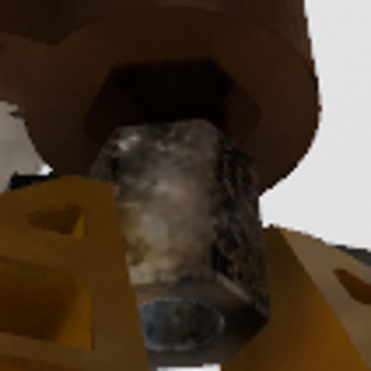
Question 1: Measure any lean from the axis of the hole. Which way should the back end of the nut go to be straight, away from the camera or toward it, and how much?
Toward the camera, 4 degrees.

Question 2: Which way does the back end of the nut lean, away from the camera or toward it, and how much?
Away from the camera, 4 degrees.

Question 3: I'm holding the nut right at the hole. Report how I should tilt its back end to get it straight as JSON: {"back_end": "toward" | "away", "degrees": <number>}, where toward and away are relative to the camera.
{"back_end": "toward", "degrees": 4}

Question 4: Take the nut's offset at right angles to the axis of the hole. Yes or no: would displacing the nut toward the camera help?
Yes

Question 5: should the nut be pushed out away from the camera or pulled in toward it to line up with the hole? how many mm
pulled in toward the camera, 5.7 mm

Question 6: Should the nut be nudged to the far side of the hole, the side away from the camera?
No
